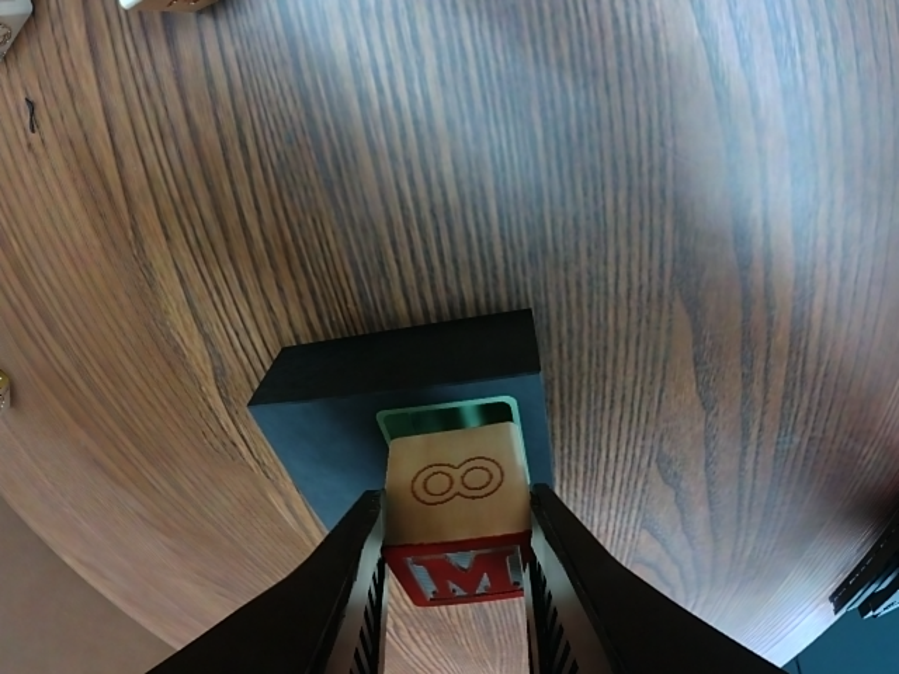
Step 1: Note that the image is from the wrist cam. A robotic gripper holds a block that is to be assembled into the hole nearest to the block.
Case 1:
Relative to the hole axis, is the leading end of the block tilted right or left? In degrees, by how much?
5° left
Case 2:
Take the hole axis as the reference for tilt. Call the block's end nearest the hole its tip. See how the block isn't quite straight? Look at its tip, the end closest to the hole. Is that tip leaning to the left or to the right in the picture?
Left
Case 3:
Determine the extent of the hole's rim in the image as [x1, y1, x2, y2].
[380, 400, 525, 494]
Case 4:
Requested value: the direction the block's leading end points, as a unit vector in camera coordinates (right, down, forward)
[-0.02, -0.55, 0.84]
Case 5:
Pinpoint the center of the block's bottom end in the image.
[462, 469]
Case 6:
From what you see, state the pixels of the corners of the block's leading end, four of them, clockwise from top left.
[387, 437], [516, 418], [526, 495], [418, 510]
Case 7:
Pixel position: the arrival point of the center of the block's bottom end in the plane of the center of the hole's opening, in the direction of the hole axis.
[464, 449]
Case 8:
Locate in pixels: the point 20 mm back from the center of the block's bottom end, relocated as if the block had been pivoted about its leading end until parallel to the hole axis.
[457, 537]
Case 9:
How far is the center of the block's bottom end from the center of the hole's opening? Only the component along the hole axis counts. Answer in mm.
7.1 mm
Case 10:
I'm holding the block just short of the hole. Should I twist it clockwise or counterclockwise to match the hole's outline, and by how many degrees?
Counterclockwise, 2 degrees.
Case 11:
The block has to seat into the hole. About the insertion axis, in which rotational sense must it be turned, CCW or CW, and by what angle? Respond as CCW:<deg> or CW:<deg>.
CCW:2
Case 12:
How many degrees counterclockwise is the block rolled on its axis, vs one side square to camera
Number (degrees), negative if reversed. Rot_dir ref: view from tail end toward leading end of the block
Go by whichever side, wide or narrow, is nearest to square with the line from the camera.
+8
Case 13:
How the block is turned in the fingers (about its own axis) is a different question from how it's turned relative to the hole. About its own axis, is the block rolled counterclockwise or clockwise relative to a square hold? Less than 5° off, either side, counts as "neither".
Counterclockwise
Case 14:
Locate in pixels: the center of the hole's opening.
[457, 453]
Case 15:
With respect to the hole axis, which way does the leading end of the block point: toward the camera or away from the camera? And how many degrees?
0°
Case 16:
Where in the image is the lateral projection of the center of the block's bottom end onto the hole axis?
[455, 473]
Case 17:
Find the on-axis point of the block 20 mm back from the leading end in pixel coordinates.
[465, 537]
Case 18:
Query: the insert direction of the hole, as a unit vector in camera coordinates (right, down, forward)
[0.07, -0.54, 0.84]
